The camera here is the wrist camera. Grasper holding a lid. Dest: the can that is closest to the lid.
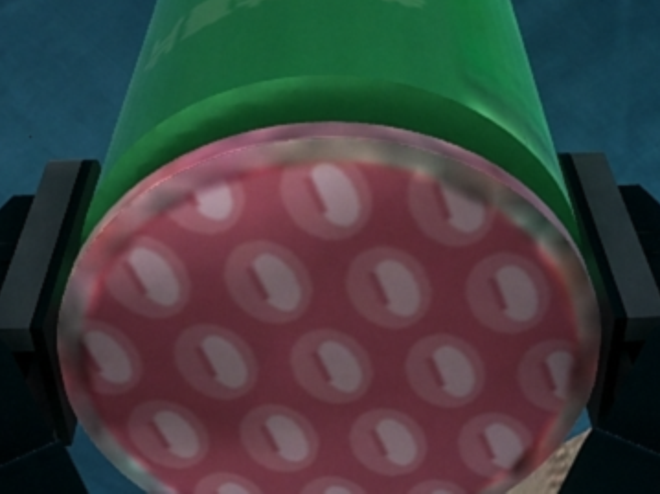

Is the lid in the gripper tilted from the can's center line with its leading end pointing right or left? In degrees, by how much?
Left, 1 degree

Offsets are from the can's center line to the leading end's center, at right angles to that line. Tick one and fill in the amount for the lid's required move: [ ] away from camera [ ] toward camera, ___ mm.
Toward camera, 2.9 mm

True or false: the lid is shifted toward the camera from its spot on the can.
False

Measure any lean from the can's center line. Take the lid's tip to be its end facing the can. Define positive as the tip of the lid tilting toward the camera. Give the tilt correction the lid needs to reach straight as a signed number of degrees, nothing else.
3

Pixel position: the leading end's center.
(331,346)

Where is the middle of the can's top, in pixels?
(332,289)

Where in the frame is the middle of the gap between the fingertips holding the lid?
(330,199)

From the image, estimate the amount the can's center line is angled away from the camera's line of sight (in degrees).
42 degrees

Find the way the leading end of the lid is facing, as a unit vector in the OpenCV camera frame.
[-0.03, -0.53, 0.85]

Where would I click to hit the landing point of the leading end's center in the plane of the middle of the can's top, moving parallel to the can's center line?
(332,305)
